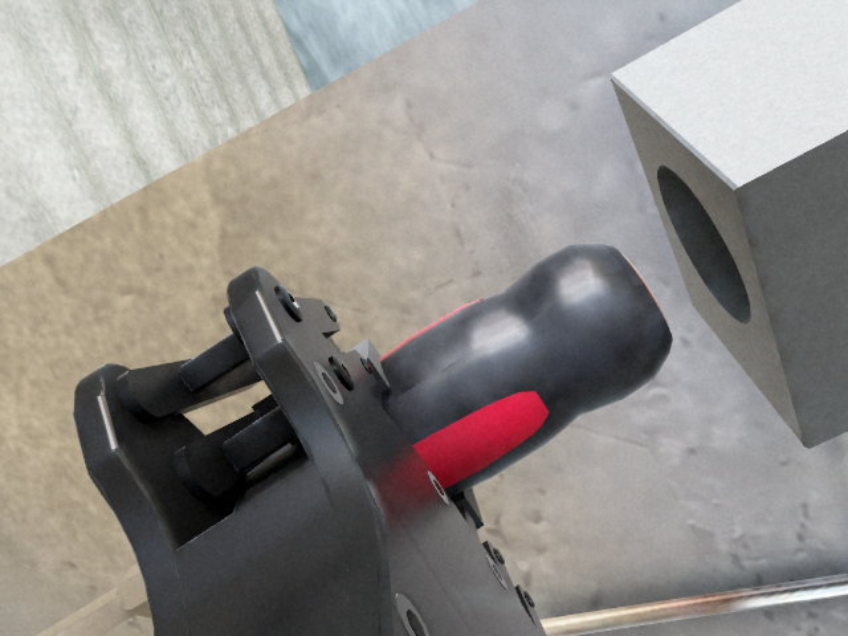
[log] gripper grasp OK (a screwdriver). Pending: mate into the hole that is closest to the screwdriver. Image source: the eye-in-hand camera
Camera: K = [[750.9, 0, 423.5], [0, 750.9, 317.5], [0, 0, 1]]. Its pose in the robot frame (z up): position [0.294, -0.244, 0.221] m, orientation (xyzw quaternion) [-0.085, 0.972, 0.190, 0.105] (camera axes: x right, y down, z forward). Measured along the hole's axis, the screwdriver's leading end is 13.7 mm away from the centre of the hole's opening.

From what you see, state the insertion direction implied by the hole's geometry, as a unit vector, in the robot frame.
[-0.77, -0.59, -0.23]
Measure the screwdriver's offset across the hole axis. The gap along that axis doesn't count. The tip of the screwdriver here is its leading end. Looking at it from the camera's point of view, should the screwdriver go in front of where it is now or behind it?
behind
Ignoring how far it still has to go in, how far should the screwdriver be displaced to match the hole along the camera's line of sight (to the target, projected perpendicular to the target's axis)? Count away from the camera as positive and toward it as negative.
+2.8 mm
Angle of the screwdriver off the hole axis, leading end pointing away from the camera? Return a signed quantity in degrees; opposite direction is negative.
1
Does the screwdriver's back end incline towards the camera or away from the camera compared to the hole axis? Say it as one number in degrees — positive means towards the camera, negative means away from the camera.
1
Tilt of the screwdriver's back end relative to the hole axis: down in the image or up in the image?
Down
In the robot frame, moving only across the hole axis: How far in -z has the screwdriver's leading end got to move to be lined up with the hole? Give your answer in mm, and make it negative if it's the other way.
3.4
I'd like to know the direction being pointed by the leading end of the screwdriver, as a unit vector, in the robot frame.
[-0.73, -0.63, -0.27]
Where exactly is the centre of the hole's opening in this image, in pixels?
(701, 245)
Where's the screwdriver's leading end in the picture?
(645, 290)
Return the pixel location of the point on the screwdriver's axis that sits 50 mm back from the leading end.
(424, 422)
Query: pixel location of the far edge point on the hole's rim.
(686, 254)
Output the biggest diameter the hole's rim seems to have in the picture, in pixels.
180 px
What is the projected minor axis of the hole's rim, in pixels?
39 px
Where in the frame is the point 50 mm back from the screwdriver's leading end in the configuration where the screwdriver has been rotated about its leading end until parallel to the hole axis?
(416, 406)
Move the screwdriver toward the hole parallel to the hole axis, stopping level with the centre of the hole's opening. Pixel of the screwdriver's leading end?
(711, 256)
